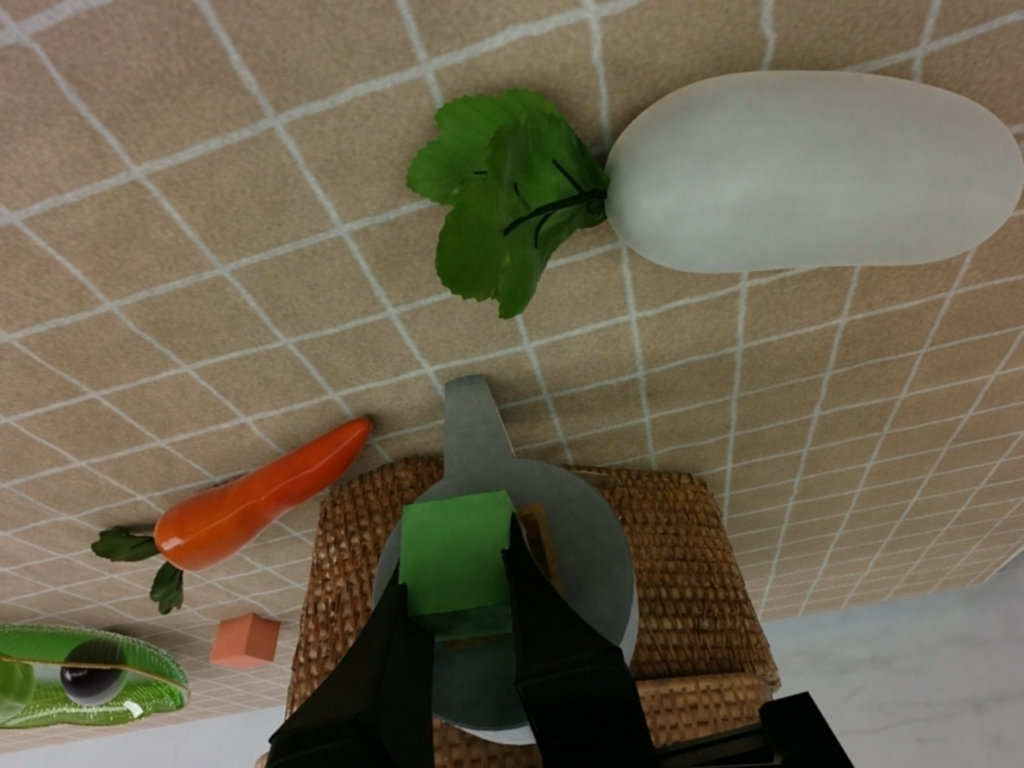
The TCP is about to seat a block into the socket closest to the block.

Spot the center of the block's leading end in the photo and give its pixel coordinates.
[483, 584]
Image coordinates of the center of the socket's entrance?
[497, 572]
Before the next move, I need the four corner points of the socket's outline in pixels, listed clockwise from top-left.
[442, 538], [535, 511], [559, 611], [454, 640]
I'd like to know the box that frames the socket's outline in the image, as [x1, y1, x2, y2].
[442, 511, 559, 640]
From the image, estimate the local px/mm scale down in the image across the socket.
2.8
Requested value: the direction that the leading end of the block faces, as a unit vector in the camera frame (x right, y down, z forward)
[0.21, 0.60, 0.78]
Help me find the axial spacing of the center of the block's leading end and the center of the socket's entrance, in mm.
1.0
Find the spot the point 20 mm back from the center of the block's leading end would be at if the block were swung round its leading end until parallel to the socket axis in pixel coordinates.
[466, 563]
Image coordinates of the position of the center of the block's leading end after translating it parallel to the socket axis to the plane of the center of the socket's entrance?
[483, 585]
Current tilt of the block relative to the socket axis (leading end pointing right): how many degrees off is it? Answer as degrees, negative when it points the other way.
-0.7
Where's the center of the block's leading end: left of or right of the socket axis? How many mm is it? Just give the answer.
4.7 mm left
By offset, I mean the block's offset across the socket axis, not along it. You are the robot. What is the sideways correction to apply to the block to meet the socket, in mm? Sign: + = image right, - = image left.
+4.7 mm
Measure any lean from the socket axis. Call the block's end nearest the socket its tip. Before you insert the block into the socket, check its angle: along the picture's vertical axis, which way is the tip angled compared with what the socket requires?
Up
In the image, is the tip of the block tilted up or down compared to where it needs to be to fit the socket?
up
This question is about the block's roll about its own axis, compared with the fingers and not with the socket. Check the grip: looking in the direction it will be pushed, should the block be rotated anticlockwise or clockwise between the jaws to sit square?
It should be rotated anticlockwise between the jaws.
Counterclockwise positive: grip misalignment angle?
-7.2°
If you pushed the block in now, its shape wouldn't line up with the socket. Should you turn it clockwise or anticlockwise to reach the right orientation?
Turn it anticlockwise.
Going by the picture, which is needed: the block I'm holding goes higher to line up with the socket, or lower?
higher
